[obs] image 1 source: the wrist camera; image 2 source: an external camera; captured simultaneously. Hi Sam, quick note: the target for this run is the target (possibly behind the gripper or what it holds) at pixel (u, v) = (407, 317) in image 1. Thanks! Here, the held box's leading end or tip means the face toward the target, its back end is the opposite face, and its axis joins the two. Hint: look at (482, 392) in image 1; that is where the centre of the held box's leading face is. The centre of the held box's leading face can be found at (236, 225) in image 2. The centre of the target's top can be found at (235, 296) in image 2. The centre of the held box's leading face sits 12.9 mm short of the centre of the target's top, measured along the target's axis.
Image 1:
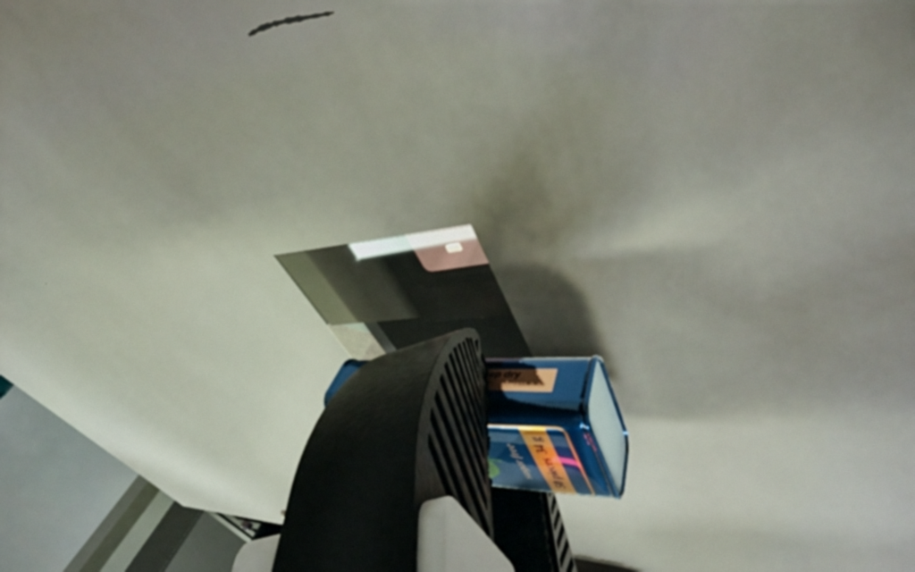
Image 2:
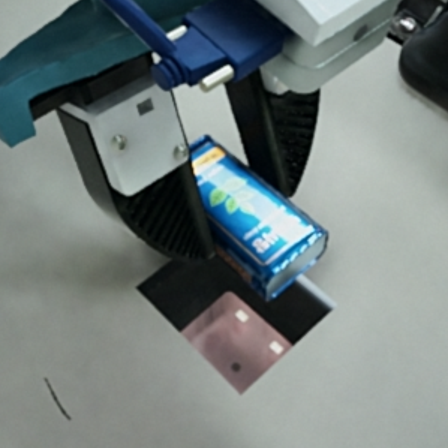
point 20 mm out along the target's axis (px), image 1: (381, 366)
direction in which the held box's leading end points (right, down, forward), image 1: [0.32, -0.67, 0.67]
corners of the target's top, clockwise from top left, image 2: (133, 288), (231, 213), (339, 305), (241, 396)
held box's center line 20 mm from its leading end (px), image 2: (236, 200)
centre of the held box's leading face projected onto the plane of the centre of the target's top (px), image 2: (236, 241)
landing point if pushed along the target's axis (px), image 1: (494, 359)

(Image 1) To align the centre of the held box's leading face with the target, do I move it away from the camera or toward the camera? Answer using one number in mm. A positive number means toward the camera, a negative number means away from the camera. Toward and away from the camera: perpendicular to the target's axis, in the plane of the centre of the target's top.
2

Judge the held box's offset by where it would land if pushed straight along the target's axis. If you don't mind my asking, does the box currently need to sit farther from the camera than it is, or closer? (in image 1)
closer

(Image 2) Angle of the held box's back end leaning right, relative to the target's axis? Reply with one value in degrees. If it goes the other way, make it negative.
0

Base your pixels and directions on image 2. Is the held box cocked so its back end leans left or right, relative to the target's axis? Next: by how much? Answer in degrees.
0°

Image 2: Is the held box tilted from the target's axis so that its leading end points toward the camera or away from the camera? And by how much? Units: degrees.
0°
